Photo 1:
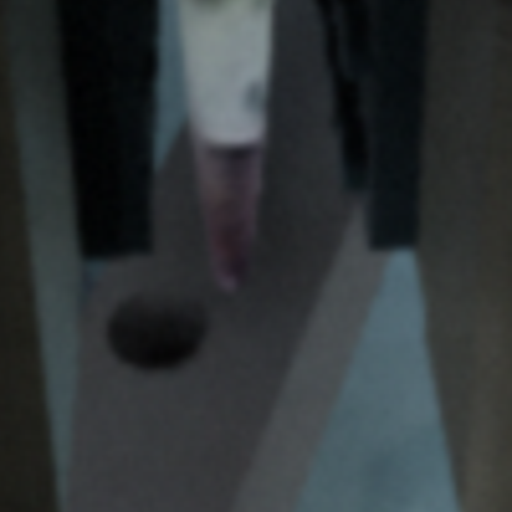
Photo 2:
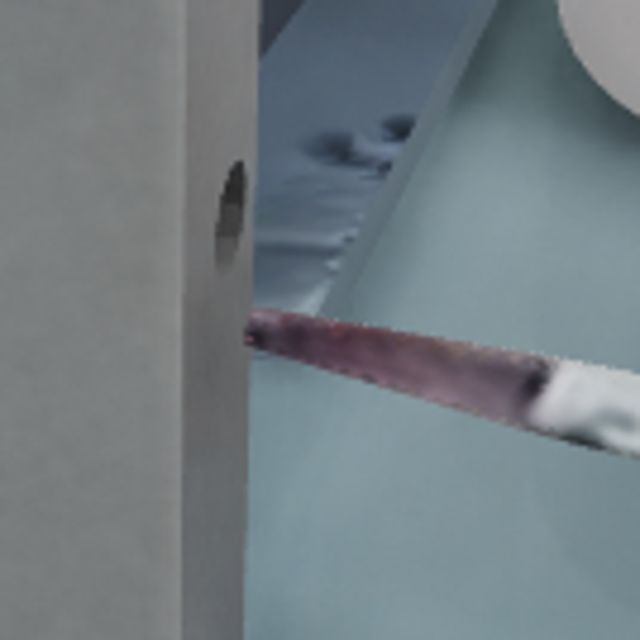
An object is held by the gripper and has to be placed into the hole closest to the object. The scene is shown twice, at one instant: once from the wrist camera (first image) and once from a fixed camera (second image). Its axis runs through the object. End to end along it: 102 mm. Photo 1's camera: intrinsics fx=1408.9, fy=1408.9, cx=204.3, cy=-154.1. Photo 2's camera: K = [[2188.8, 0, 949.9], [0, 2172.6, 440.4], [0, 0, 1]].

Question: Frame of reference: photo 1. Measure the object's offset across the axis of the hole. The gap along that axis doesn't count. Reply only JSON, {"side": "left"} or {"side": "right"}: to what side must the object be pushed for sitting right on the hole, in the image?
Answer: {"side": "left"}
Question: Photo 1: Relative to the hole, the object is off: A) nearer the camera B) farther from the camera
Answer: B
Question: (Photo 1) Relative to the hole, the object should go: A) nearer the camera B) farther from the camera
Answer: A
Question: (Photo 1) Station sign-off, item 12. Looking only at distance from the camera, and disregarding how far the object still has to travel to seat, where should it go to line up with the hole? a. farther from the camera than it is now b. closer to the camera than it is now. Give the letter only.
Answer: b
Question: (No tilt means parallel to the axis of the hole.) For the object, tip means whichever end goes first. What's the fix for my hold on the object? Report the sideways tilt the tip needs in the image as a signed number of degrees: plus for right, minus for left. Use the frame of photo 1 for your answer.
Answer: 6.4°
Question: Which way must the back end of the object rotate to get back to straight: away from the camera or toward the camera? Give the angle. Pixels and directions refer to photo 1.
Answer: Away from the camera, 2.1°
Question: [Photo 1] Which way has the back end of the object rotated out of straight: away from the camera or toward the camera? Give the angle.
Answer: Toward the camera, 2.1°
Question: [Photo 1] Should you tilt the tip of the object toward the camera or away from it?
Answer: toward
